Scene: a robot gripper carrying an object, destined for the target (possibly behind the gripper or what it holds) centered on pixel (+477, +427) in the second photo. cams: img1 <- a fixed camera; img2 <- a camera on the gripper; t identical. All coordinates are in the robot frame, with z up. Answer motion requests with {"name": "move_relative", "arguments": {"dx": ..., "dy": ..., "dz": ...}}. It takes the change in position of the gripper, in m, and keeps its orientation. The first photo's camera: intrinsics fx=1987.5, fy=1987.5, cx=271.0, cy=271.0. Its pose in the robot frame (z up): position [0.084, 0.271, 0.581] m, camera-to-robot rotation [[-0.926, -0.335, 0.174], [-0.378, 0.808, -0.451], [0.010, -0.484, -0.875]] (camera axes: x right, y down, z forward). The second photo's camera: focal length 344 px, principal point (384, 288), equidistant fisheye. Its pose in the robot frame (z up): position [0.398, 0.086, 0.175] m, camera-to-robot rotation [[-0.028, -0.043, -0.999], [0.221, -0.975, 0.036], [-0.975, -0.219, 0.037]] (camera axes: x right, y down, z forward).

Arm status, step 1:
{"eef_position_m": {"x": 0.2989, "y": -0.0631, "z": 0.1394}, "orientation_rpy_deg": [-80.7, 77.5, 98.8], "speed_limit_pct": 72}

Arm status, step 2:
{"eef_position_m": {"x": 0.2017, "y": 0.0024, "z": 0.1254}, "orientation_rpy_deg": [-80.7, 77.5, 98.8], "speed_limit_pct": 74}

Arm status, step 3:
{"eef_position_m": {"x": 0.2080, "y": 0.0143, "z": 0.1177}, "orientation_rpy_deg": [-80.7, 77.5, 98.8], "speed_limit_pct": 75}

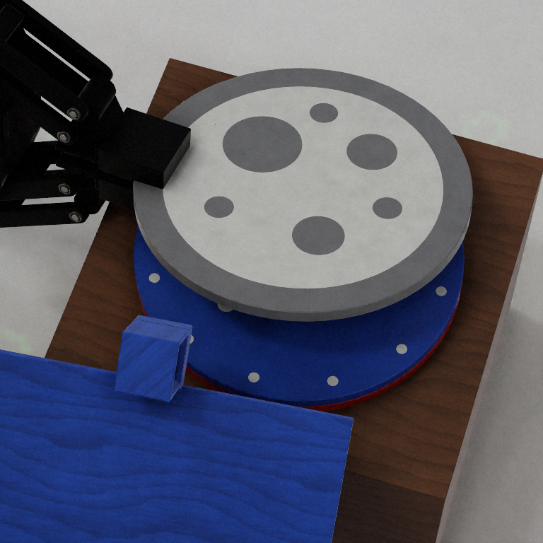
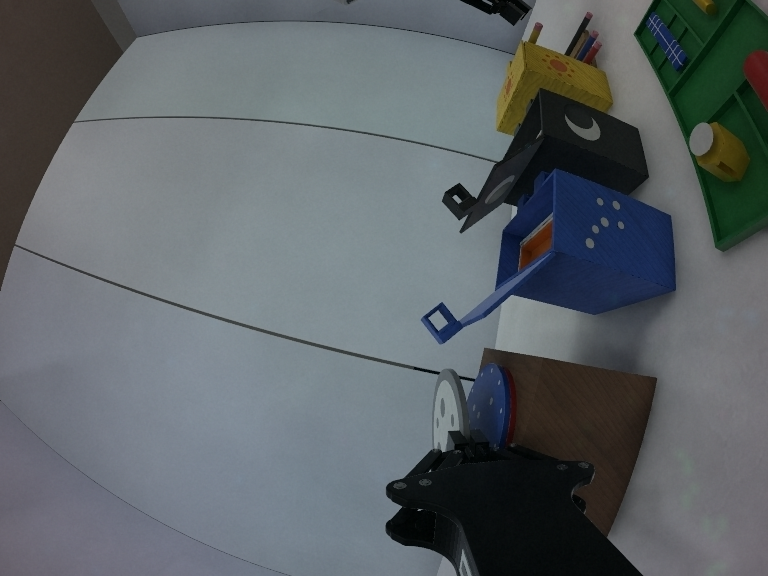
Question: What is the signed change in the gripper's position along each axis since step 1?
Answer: {"x": -0.0909, "y": 0.0774, "z": -0.0217}

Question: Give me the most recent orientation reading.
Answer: [-80.7, 77.5, 98.8]

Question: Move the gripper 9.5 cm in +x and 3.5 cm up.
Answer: {"name": "move_relative", "arguments": {"dx": 0.0950, "dy": 0.0000, "dz": 0.0350}}
